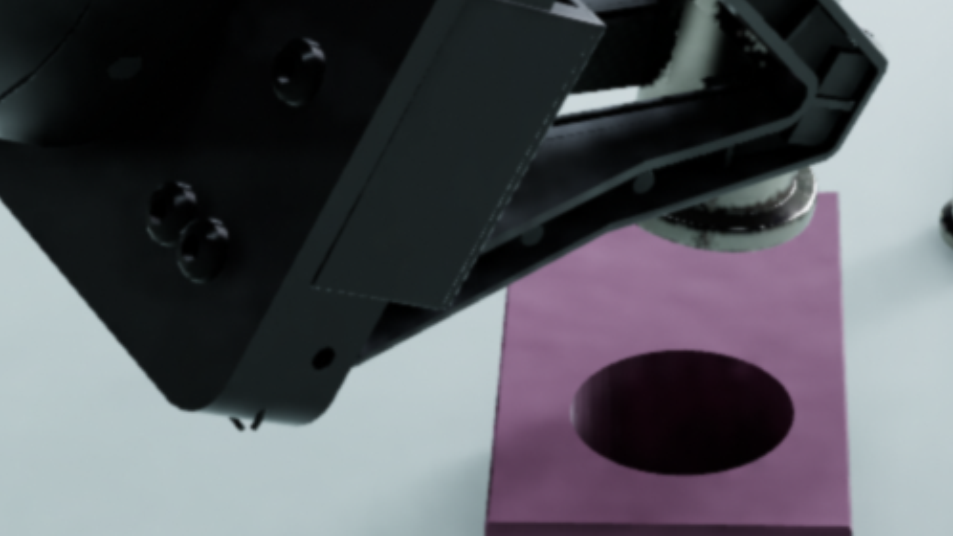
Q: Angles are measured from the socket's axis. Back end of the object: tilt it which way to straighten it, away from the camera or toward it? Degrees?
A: Away from the camera, 2°
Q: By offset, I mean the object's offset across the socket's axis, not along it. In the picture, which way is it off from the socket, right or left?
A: right
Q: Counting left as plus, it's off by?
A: -2 mm
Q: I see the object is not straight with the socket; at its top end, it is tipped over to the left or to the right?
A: It is tipped to the right.
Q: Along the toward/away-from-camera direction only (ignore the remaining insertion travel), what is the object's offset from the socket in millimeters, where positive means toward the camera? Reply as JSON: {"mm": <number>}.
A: {"mm": 2}
